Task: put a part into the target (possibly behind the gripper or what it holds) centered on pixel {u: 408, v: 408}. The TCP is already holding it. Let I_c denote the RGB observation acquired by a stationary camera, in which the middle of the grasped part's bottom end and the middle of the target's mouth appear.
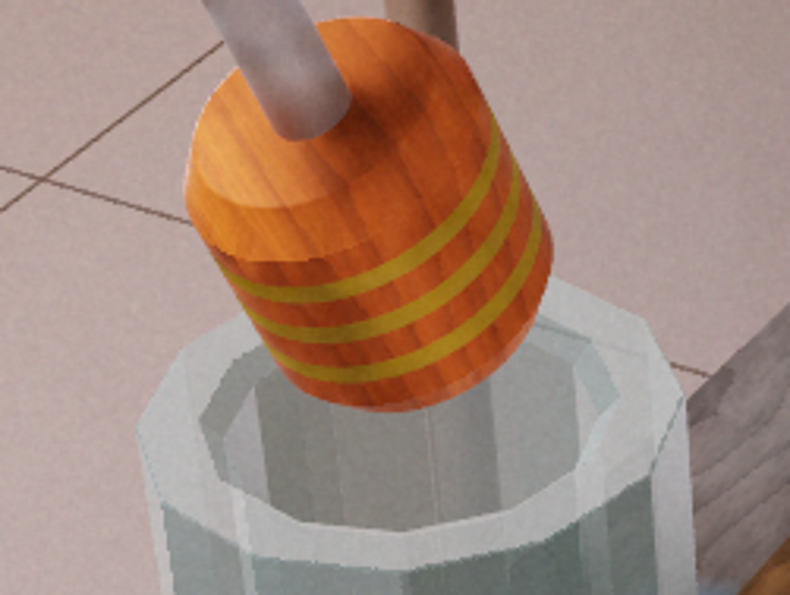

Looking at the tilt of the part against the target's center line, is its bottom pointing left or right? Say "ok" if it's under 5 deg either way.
Right
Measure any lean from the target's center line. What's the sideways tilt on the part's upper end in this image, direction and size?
Left, 17°
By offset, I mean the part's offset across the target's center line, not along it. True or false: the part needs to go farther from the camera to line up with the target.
False
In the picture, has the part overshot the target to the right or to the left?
It has overshot to the right.
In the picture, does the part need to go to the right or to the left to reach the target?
It needs to go to the left.
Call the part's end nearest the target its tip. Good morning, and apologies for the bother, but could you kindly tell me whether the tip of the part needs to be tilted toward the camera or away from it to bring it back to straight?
Toward
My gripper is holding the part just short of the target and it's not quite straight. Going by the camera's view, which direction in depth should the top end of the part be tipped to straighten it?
Away from the camera
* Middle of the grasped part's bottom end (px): (425, 318)
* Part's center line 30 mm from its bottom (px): (292, 75)
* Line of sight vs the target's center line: 56 deg
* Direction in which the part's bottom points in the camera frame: [0.37, 0.60, 0.70]
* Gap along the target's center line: 6.4 mm
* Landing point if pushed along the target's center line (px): (432, 380)
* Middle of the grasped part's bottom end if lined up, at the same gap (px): (401, 346)
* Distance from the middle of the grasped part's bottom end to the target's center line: 4.5 mm
